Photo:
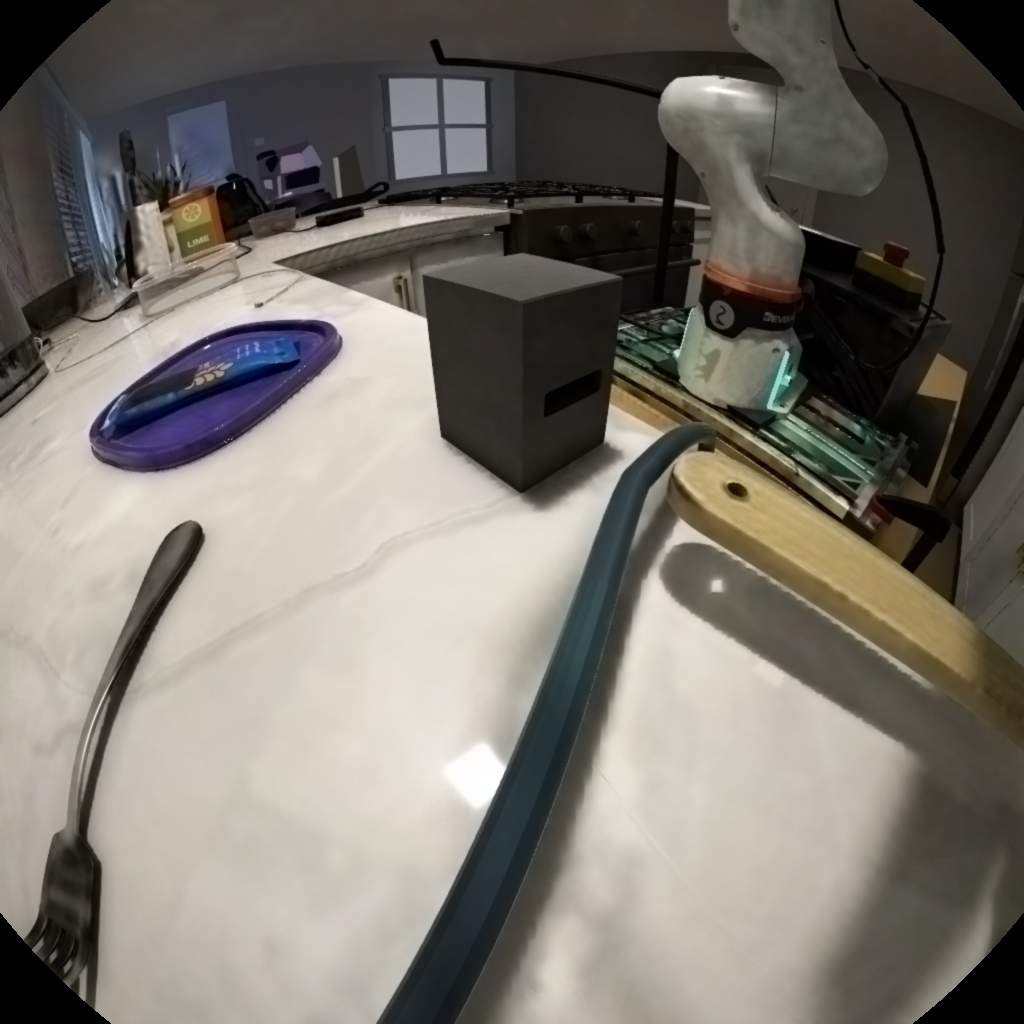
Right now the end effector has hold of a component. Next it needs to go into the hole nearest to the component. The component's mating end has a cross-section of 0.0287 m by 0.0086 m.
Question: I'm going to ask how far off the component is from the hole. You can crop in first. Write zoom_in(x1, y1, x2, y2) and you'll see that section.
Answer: zoom_in(380, 170, 930, 720)
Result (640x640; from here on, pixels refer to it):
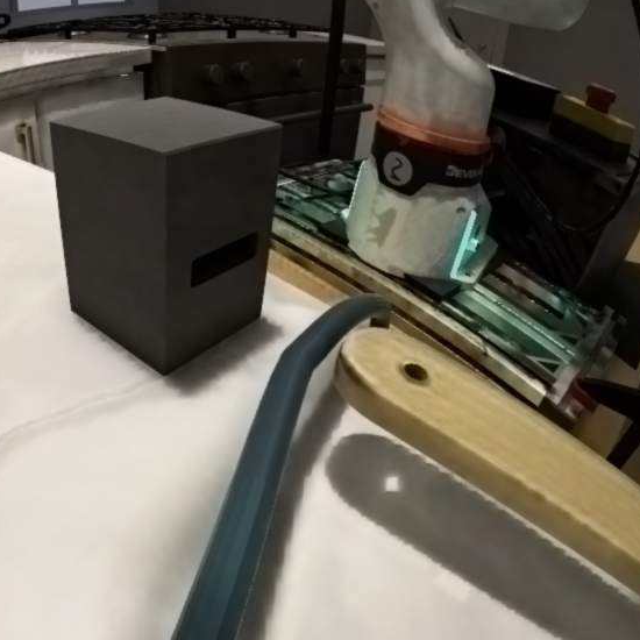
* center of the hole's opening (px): (226,258)
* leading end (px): (343,347)
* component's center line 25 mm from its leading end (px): (432,400)
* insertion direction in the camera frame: [-0.67, -0.51, 0.53]
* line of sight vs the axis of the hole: 56°
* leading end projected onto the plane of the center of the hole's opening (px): (204,271)

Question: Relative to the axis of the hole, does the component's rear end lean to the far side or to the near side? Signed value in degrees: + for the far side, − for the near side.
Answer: 4

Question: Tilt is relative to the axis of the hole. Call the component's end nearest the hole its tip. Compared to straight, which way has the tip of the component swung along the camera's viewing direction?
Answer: Toward the camera

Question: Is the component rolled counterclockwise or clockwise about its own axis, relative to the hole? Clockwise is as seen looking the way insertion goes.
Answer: clockwise

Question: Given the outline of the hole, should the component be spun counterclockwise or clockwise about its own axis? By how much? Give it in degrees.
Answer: 3° counterclockwise

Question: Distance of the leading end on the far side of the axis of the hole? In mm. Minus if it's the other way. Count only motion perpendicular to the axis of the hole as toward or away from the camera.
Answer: -7

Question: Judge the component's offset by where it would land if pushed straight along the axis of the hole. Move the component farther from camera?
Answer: Yes
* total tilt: 4°
